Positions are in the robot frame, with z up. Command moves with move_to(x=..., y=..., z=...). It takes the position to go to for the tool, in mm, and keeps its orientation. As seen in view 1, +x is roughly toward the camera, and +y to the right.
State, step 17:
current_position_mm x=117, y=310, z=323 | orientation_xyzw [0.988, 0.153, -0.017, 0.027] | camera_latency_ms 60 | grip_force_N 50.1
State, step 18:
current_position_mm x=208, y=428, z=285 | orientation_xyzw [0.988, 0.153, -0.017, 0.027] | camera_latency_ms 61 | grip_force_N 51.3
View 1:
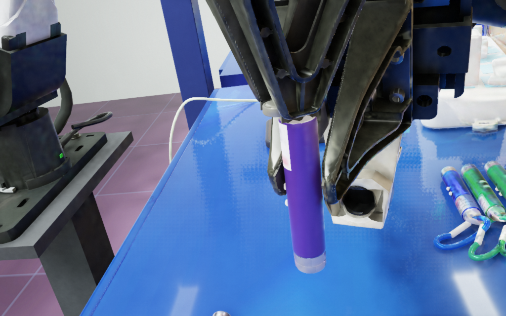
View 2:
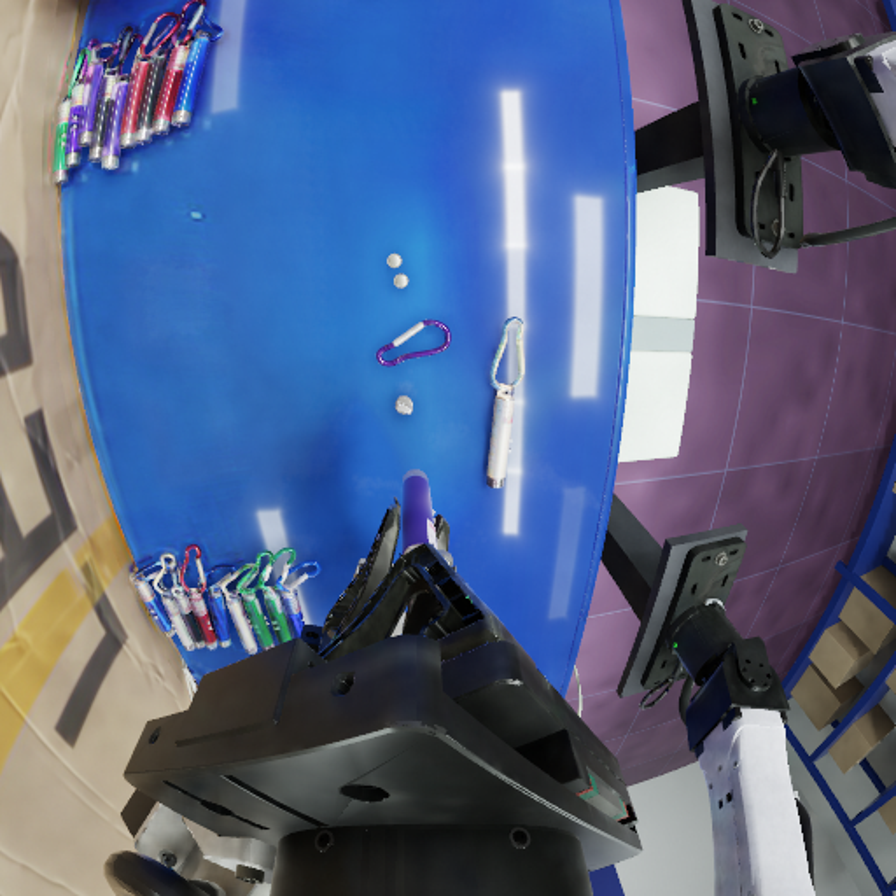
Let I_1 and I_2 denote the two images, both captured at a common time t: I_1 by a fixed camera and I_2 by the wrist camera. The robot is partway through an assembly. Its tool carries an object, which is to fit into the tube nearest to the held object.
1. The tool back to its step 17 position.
move_to(x=117, y=310, z=323)
